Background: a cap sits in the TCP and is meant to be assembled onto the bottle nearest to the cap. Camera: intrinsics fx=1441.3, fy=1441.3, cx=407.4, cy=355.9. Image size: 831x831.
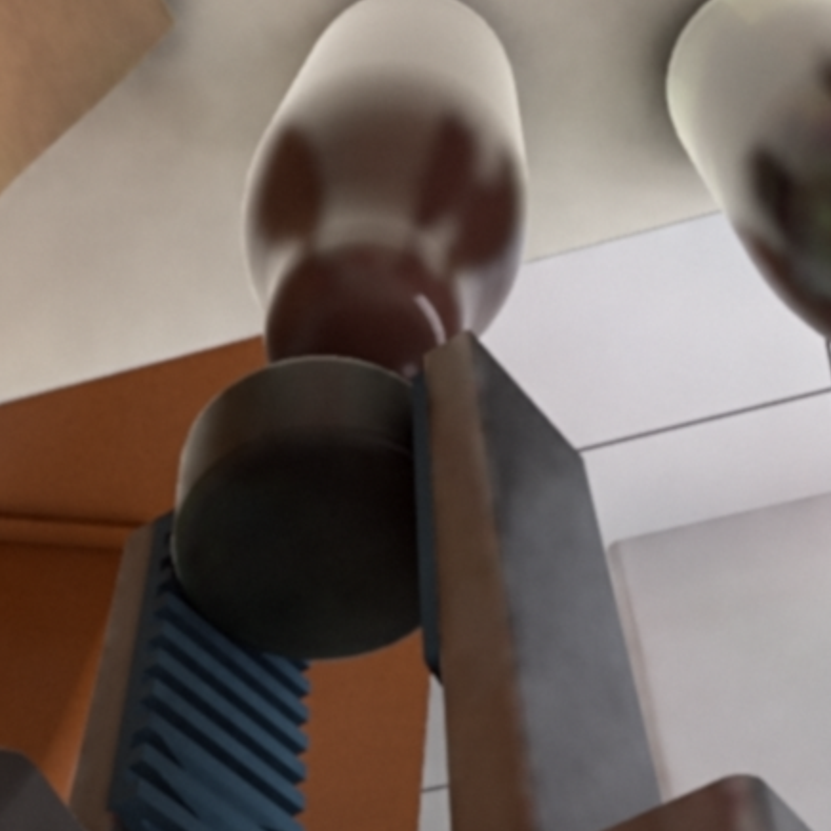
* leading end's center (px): (319, 471)
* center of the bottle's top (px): (359, 360)
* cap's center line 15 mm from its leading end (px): (322, 555)
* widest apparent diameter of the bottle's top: 163 px
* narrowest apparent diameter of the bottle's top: 150 px
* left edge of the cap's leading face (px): (181, 454)
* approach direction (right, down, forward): [0.04, -0.37, 0.93]
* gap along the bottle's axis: 25.0 mm
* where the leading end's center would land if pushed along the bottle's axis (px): (338, 385)
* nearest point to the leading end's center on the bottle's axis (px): (342, 443)

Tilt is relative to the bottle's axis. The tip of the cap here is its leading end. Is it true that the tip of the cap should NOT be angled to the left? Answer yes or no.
yes

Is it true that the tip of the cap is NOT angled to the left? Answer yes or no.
no

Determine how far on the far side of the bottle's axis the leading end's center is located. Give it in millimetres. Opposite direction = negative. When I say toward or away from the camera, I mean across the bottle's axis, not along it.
4.1

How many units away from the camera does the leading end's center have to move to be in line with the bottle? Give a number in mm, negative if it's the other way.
-4.1

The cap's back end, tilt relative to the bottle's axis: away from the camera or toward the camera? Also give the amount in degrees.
away, 8.0 deg

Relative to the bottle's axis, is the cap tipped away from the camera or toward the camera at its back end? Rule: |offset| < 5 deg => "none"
away
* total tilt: 11.4 deg
